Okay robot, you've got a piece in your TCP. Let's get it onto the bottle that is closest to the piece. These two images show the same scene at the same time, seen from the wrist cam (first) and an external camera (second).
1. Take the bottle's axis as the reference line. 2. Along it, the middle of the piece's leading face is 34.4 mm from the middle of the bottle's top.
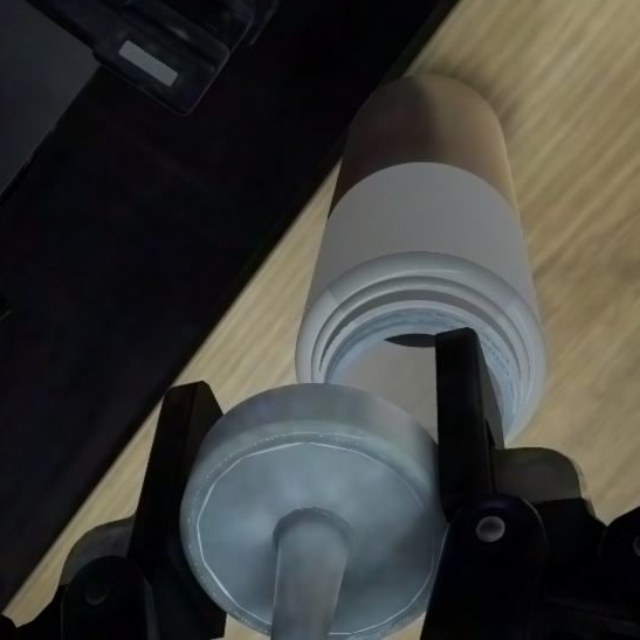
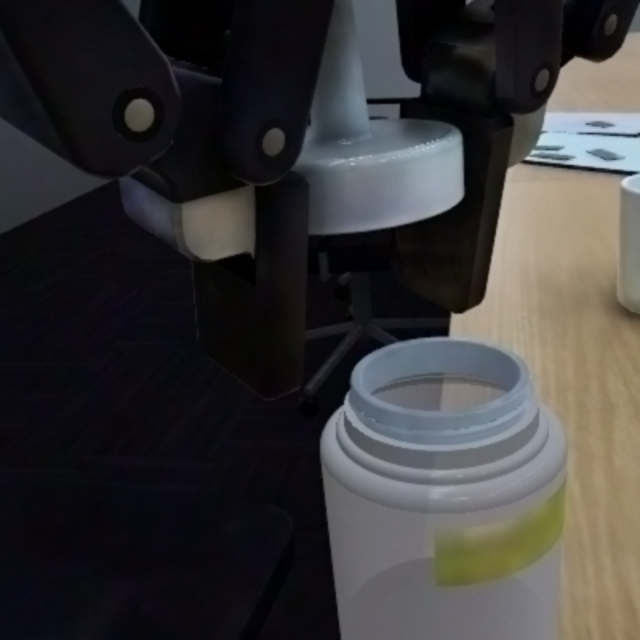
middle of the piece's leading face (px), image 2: (346, 201)
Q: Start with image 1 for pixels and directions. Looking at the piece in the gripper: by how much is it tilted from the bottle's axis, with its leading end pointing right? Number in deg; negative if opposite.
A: 0.4
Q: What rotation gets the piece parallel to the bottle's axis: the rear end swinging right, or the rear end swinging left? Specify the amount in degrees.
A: 0.4° right
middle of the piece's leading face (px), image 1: (322, 496)
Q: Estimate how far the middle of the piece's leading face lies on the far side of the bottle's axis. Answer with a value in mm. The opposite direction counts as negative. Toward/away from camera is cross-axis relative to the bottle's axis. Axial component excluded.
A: -4
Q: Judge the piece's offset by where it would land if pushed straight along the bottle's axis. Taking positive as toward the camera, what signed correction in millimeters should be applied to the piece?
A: -4 mm
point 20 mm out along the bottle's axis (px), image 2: (435, 272)
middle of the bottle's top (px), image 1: (418, 407)
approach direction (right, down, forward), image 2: [0.09, 0.91, 0.41]
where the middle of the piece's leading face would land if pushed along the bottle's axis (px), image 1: (341, 378)
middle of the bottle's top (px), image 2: (438, 371)
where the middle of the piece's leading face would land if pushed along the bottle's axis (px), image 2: (360, 379)
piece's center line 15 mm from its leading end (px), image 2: (338, 111)
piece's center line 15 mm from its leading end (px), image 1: (311, 563)
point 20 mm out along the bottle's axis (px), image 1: (416, 473)
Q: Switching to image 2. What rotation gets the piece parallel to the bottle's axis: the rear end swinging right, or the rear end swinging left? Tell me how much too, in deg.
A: 0.2° right
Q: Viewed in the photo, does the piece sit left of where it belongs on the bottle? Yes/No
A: Yes
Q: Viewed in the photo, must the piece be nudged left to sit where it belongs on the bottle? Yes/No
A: No
